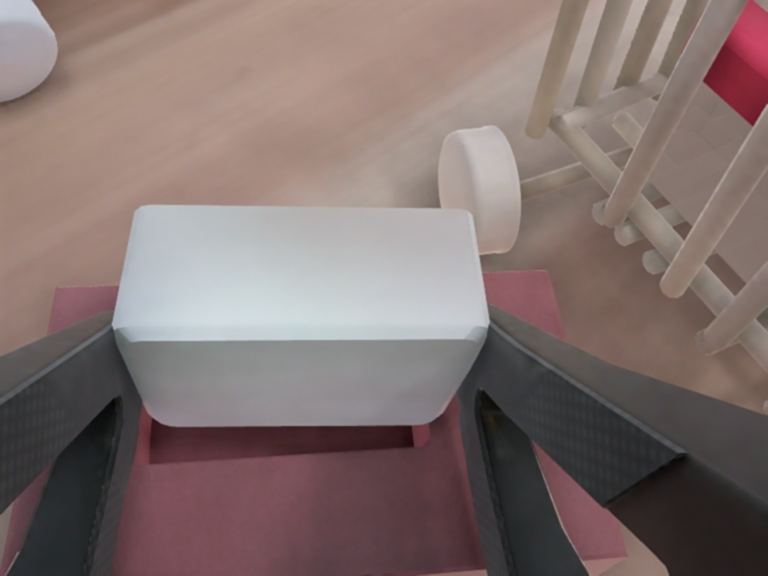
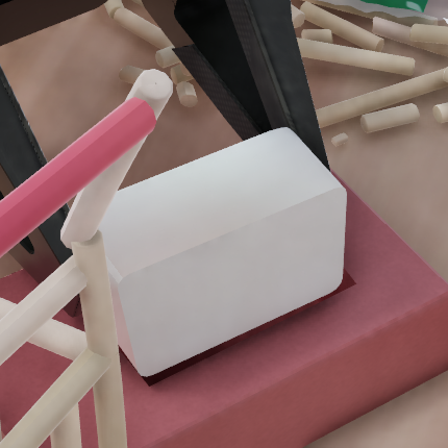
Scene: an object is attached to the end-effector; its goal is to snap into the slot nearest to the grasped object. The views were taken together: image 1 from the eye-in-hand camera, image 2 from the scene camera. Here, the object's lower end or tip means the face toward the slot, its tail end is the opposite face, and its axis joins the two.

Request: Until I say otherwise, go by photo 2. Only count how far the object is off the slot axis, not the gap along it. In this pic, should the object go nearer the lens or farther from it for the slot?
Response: Farther
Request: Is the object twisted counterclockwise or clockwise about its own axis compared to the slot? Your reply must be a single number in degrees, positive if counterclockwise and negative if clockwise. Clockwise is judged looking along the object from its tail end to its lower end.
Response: -3
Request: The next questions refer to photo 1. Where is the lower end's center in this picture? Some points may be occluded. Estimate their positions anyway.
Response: [303, 370]
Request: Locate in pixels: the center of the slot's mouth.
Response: [279, 392]
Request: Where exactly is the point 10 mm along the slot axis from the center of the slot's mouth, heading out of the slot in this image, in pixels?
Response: [276, 366]
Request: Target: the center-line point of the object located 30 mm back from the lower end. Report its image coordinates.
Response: [300, 273]
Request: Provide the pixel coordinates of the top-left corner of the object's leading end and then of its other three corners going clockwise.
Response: [177, 317], [427, 317], [438, 427], [162, 432]
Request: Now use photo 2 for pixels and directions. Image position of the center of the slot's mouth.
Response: [226, 298]
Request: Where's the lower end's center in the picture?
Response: [213, 301]
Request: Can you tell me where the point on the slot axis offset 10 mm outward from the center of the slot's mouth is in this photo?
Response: [225, 266]
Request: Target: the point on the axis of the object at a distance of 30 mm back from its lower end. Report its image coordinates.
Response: [210, 199]
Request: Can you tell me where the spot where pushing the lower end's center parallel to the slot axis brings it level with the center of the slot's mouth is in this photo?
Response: [214, 313]
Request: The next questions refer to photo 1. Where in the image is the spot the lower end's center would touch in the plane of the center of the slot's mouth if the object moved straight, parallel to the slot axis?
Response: [304, 379]
